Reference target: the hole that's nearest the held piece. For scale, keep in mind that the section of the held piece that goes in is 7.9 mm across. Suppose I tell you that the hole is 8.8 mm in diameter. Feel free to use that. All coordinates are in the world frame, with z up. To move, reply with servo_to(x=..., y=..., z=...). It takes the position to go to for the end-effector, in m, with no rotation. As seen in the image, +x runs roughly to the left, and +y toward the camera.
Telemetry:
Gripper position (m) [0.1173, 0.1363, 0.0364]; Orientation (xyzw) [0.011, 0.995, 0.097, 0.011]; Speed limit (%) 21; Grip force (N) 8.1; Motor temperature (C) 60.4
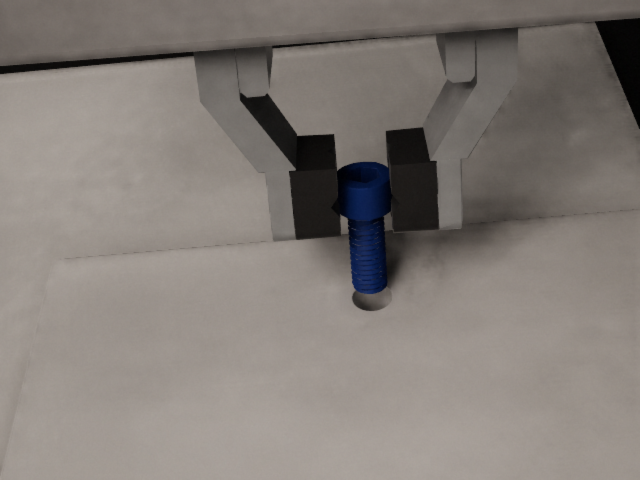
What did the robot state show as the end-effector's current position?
[0.1173, 0.1363, 0.0364]
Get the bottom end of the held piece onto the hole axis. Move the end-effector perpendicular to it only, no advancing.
servo_to(x=0.1171, y=0.1388, z=0.0364)
